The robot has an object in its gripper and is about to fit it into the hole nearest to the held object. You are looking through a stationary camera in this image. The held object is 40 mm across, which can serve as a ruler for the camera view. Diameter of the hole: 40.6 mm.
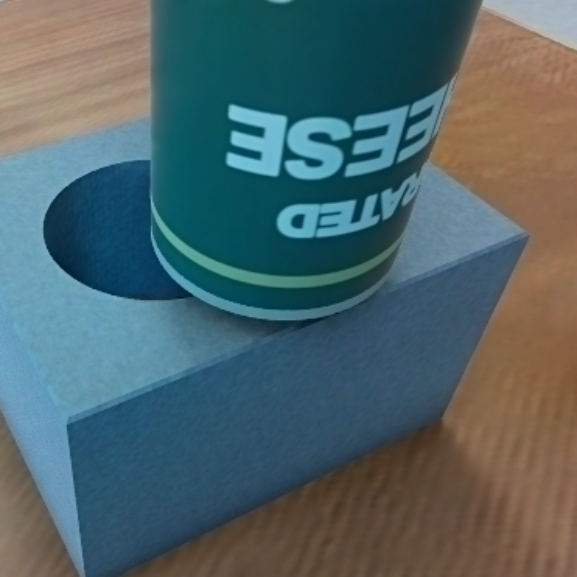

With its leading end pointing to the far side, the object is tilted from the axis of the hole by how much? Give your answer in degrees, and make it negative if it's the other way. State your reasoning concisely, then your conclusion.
Leading end at (271, 232)
30 mm back along its center line: (297, 68)
If it were straight, that would be at (298, 62)
The difference has a component of 5.0 px to the near side
At about 3.53 px/mm, that's 5.0 / 3.53 = 1.4 mm
Its top leans asin(1.4 / 30) = 3° that way, so its leading end points to the far side
Answer: 3

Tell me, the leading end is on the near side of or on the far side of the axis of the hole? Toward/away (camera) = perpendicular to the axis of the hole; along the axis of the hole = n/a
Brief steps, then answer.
Leading end at (271, 232), hole at (153, 222)
Gap along the axis ≈ 6.8 mm
Pushed straight in, it lands at (266, 263)
Its miss has a component of 32.1 px to the near side
Scale that way ≈ 3.64 px/mm
Offset = 32.1 / 3.64 = 8.8 mm
Answer: Near side

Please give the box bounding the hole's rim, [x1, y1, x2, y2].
[43, 159, 265, 300]

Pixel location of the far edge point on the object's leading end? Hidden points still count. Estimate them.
(271, 159)

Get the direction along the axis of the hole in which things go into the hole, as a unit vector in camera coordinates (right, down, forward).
[0.02, 0.70, 0.71]

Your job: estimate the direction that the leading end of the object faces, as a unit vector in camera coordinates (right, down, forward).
[0.03, 0.67, 0.75]
